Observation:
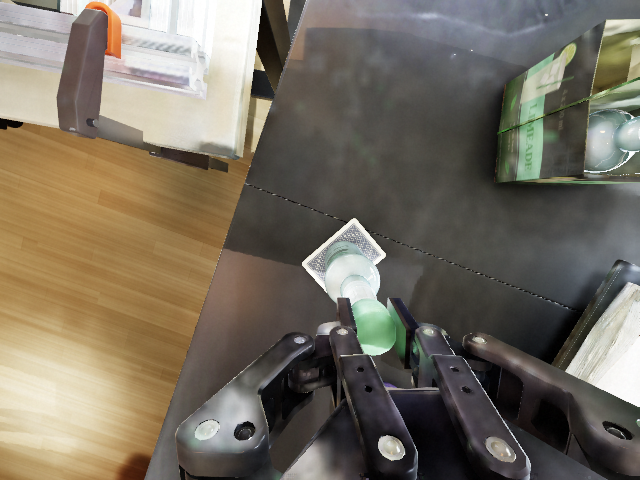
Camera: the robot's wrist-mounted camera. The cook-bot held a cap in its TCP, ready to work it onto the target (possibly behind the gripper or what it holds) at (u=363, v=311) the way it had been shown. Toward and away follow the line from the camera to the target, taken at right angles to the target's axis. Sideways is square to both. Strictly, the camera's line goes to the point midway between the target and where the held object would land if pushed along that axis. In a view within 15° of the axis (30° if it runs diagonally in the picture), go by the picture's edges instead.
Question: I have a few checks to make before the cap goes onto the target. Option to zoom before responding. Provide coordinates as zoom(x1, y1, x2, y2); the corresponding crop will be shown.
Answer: zoom(330, 270, 430, 370)
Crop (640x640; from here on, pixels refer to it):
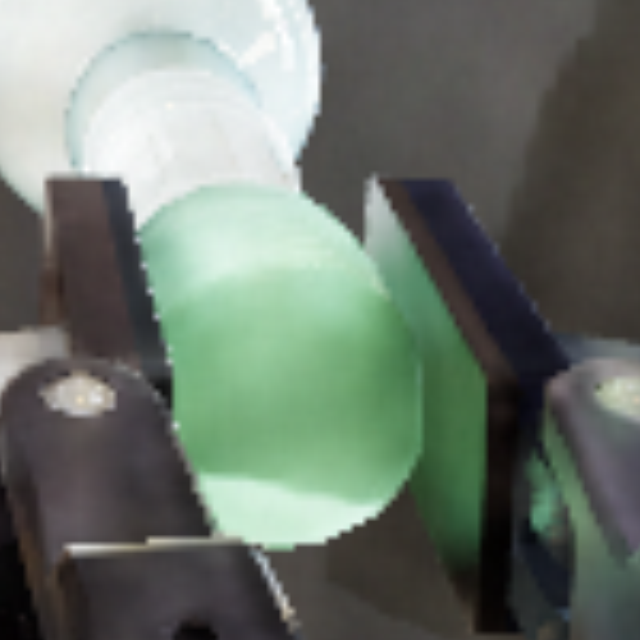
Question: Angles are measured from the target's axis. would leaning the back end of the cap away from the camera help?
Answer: yes
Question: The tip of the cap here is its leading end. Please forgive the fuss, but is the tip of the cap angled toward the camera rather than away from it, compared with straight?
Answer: No
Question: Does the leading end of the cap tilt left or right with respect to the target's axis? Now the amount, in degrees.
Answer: Left, 1.2 degrees
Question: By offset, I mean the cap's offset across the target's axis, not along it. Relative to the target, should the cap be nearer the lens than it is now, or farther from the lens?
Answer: Farther
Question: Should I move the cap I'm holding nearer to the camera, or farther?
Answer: I should move it farther.
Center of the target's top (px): (217, 264)
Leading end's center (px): (237, 305)
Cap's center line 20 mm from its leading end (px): (278, 396)
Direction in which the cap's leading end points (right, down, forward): [0.00, -0.10, 1.00]
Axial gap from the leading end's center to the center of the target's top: 14.3 mm
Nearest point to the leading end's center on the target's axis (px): (241, 325)
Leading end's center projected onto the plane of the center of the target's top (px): (213, 246)
